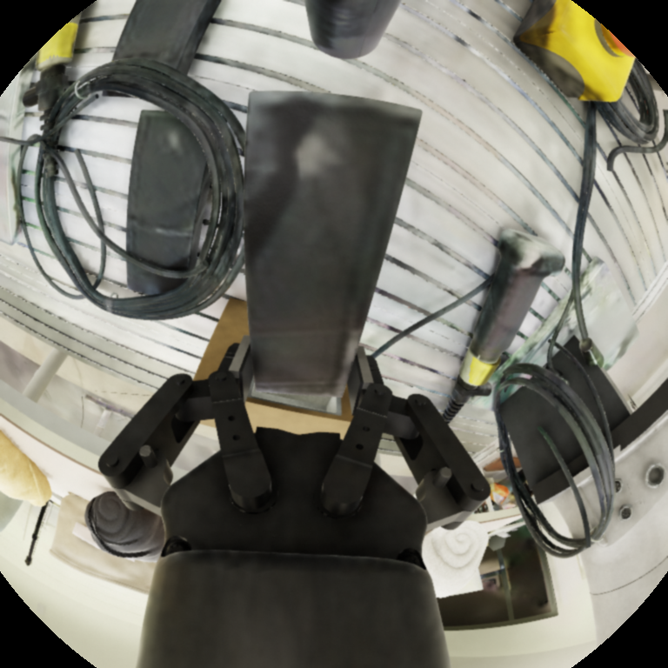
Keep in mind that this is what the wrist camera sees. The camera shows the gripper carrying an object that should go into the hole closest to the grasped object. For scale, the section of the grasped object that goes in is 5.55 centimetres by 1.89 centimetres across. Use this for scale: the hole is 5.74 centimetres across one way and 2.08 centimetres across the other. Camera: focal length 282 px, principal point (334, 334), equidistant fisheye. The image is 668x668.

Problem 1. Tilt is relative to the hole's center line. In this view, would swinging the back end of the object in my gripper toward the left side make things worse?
Yes
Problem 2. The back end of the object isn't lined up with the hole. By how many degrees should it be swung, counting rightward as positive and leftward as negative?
+11°
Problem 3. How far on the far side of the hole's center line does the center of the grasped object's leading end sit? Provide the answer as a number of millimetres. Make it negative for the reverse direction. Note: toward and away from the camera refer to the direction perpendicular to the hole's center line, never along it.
-0.5
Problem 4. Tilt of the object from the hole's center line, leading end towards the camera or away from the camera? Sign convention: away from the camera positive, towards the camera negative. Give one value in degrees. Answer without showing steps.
8
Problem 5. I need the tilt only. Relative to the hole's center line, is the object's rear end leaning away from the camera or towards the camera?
towards
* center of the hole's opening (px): (295, 393)
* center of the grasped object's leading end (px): (299, 383)
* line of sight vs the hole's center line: 39°
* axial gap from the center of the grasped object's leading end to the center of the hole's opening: 11.3 mm
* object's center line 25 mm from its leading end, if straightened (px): (310, 356)
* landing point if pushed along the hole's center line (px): (295, 393)
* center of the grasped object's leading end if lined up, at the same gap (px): (300, 382)
